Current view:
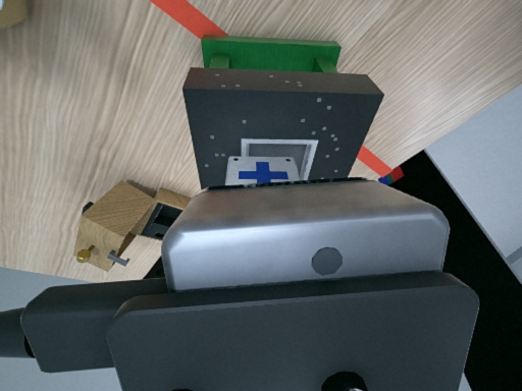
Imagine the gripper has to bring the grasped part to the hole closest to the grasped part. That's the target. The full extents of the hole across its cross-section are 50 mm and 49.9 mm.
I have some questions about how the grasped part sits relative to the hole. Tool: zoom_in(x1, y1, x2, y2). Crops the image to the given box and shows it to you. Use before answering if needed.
zoom_in(150, 90, 310, 250)
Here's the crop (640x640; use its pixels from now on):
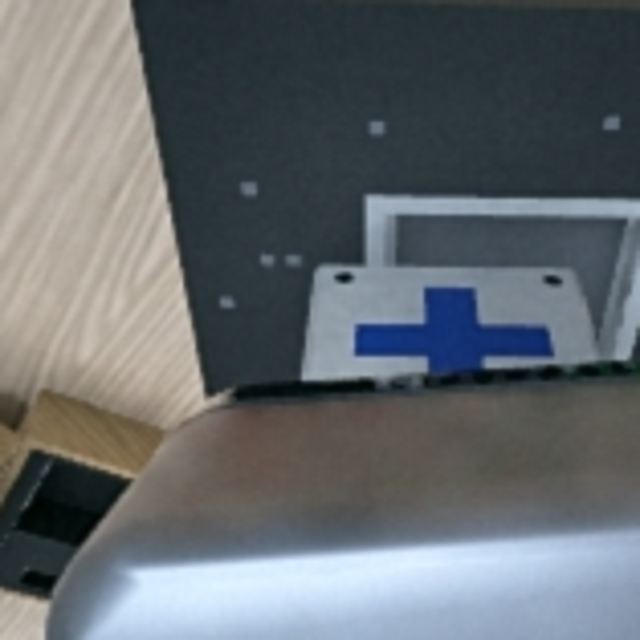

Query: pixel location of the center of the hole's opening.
x=505, y=315

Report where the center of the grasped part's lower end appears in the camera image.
x=442, y=367

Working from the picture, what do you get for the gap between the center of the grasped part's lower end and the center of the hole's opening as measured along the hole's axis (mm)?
14.5

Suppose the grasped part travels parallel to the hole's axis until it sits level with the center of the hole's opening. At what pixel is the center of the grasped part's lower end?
x=438, y=318

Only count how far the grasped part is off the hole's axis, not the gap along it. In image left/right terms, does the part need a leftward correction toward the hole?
No

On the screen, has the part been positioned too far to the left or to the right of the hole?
It has been positioned too far to the left.

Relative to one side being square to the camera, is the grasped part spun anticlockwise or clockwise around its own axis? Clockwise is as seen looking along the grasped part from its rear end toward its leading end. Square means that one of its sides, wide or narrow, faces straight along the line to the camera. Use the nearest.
clockwise

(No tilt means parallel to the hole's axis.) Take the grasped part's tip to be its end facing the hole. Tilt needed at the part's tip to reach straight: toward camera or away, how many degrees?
Toward, 7°

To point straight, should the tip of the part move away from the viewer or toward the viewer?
toward

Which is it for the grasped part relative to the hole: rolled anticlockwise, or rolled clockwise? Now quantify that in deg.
1 deg anticlockwise

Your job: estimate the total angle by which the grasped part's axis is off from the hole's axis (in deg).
7
